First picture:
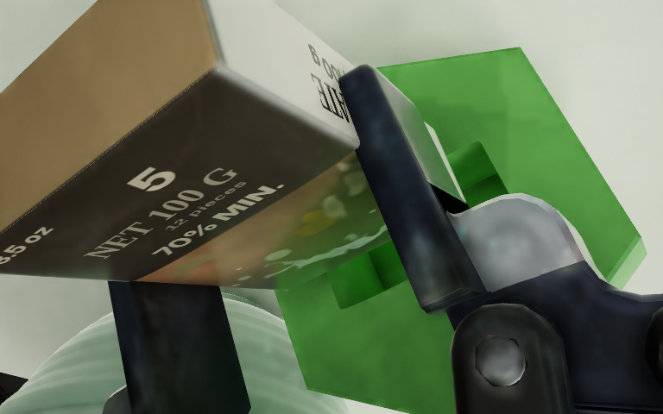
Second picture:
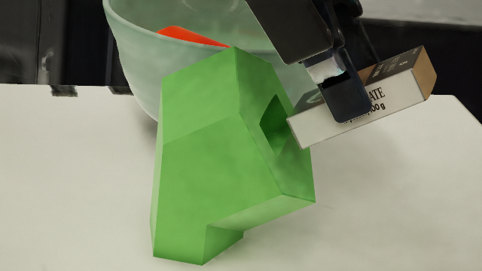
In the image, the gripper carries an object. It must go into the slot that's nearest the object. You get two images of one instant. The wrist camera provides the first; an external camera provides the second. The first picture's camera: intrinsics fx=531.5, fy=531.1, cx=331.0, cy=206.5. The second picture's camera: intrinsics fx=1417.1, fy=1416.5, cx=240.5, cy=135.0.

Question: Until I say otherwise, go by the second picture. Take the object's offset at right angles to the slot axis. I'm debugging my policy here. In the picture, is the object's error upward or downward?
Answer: Downward
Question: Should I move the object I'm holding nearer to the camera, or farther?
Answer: I should move it nearer.
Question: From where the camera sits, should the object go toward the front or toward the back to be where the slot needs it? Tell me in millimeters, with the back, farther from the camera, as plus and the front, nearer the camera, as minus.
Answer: -6.4 mm
